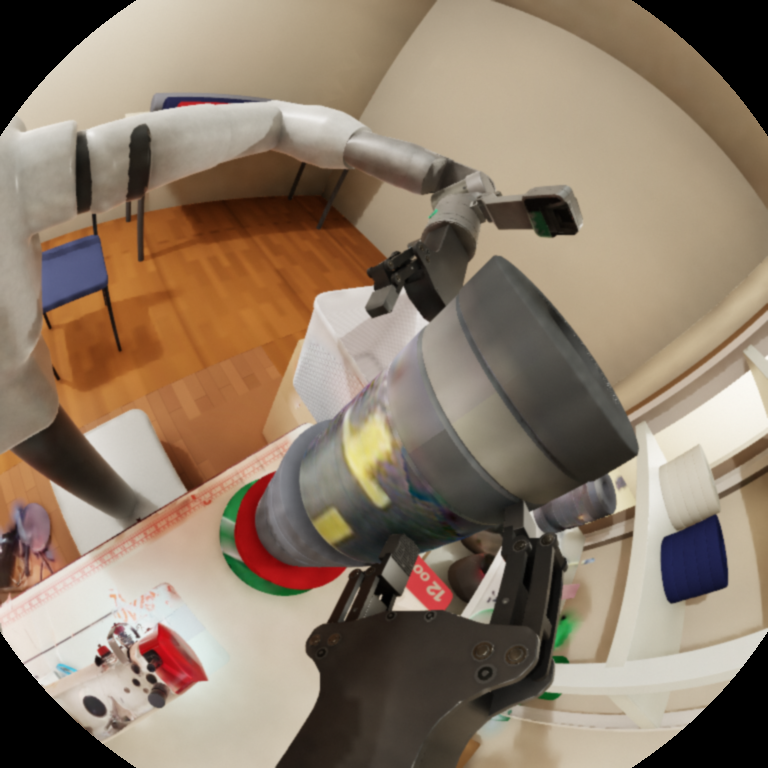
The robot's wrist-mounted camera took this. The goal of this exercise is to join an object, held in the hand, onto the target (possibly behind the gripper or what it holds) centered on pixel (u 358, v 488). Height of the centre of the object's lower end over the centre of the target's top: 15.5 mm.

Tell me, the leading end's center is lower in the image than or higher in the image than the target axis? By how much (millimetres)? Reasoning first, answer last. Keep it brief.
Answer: Leading end at (368, 490), target at (358, 488)
Gap along the axis ≈ 15.5 mm
Pushed straight on, it lands at (360, 495)
Its miss has a component of 6.6 px toward the bottom of the picture
Scale that way ≈ 1.18 px/mm
Offset = 6.6 / 1.18 = 5.6 mm
Answer: 5.6 mm lower
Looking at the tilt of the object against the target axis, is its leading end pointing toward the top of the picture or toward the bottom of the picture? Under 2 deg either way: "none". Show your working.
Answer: Leading end at (368, 490)
50 mm back along its center line: (410, 464)
If it were straight, that would be at (402, 471)
The difference has a component of 8.3 px toward the top of the picture
At about 1.45 px/mm, that's 8.3 / 1.45 = 5.7 mm
Its rear end leans asin(5.7 / 50) = 7° that way, so its leading end points toward the bottom of the picture
Answer: Down
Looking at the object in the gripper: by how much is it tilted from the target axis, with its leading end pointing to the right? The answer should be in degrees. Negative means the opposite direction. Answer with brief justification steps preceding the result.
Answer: Leading end at (368, 490)
50 mm back along its center line: (410, 464)
If it were straight, that would be at (402, 471)
The difference has a component of 9.4 px to the right
At about 1.35 px/mm, that's 9.4 / 1.35 = 7.0 mm
Its rear end leans asin(7.0 / 50) = 8° that way, so its leading end points to the left
Answer: -8
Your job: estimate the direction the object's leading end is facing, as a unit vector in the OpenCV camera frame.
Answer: [-0.58, 0.56, 0.59]
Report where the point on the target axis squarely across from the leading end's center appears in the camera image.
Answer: (366, 483)
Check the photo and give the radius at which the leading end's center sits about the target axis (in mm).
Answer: 5.9
